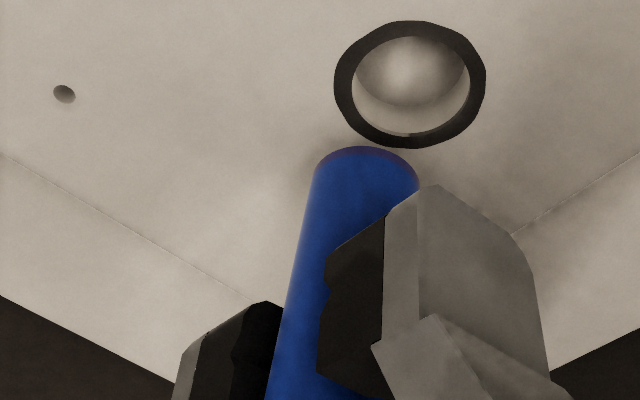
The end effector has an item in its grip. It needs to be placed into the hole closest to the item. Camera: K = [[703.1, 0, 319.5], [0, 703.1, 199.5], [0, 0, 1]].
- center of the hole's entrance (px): (410, 89)
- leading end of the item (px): (365, 185)
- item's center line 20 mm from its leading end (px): (350, 291)
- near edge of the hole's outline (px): (411, 35)
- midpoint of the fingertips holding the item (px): (340, 285)
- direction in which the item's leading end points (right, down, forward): [0.14, -0.69, 0.71]
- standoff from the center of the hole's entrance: 8.6 mm
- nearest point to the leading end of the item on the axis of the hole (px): (411, 123)
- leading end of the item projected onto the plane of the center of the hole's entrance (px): (367, 150)
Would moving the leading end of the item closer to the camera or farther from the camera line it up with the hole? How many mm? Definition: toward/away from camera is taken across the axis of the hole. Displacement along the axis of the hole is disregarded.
11.1 mm closer
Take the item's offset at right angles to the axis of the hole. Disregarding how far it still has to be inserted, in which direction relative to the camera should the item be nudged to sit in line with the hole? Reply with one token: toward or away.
toward
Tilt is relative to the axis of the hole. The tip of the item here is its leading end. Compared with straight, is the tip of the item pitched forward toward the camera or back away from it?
The tip is pitched forward toward the camera.
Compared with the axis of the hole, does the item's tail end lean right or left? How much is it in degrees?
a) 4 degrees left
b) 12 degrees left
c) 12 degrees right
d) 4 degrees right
a
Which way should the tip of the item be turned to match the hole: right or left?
Left
